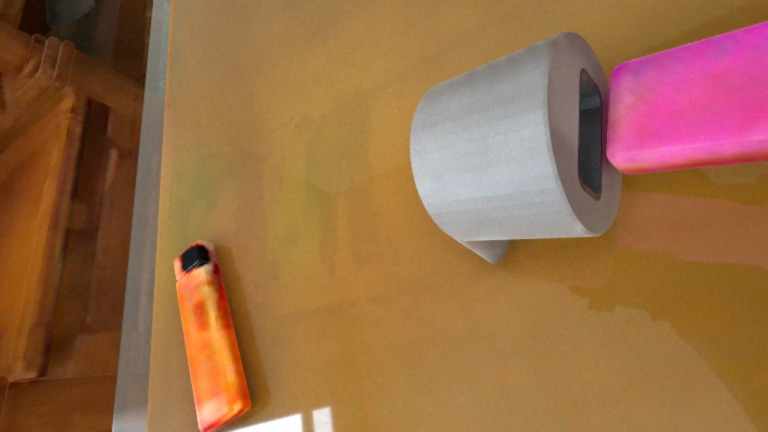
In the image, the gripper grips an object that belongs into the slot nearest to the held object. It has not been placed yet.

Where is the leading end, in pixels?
x=612, y=121
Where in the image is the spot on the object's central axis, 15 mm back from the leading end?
x=702, y=104
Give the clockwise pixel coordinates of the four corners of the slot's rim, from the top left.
x=581, y=69, x=601, y=96, x=600, y=198, x=578, y=179
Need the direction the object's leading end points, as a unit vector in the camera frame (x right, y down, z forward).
[-0.68, 0.03, 0.73]
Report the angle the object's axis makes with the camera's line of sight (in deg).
75
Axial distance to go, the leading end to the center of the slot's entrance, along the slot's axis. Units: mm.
1.9 mm
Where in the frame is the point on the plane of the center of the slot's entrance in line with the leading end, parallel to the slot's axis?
x=603, y=123
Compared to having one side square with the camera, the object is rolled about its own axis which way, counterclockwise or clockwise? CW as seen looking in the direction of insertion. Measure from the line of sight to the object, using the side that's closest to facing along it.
Clockwise
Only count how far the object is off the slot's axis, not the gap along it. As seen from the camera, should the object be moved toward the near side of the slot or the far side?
near
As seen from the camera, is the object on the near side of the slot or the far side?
far
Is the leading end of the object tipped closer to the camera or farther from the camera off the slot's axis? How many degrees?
1° farther
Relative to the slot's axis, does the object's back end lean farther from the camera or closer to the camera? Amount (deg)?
1° closer
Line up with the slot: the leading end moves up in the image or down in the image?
Down
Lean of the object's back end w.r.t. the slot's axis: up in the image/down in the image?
Down
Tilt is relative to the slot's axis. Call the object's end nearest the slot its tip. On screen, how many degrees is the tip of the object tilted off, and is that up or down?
2°, up
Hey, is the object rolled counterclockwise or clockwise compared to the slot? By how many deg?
1° counterclockwise
